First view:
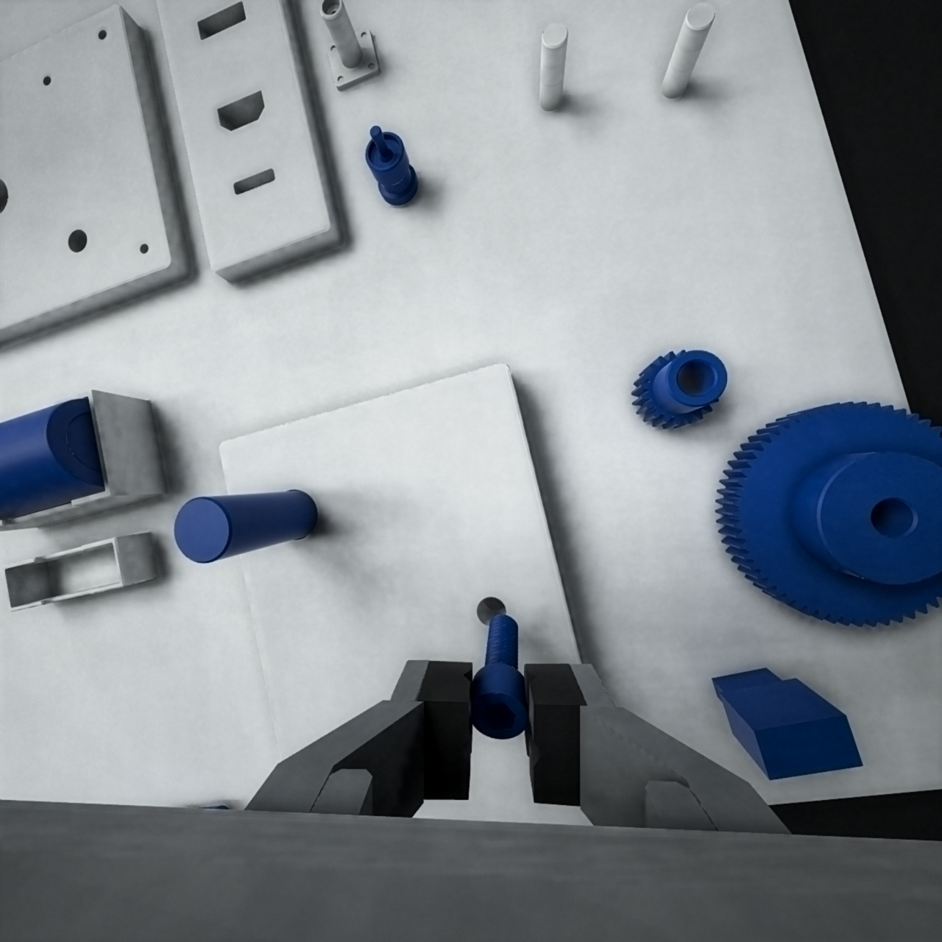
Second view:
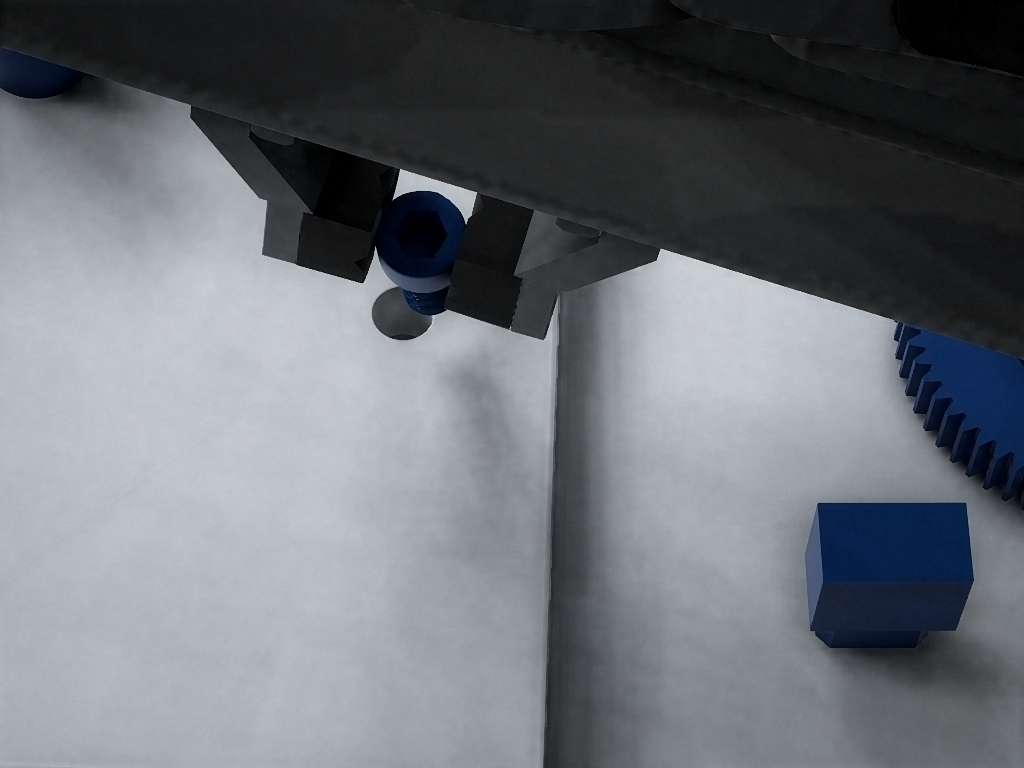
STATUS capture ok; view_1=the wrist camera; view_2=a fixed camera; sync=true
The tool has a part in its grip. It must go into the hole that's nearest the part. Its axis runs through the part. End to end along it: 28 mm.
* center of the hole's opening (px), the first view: (491, 612)
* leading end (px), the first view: (503, 625)
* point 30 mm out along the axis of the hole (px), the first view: (479, 661)
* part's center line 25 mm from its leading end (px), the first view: (499, 703)
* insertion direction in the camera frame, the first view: [0.15, 0.01, 0.99]
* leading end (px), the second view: (430, 289)
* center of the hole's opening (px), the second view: (403, 312)
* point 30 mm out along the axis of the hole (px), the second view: (403, 203)
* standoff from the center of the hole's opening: 0.92 cm
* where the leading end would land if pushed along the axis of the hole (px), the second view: (430, 321)
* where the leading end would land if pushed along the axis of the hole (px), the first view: (505, 613)
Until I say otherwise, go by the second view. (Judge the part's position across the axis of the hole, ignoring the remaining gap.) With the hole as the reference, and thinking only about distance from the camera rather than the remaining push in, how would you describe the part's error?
Closer to the camera than the target
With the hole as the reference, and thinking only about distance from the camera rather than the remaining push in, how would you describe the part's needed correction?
Further from the camera
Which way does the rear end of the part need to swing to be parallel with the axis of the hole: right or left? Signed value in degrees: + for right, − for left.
3
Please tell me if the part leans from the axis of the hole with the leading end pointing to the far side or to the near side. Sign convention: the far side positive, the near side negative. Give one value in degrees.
16
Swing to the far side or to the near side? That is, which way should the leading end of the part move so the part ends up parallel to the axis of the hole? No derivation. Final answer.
near side
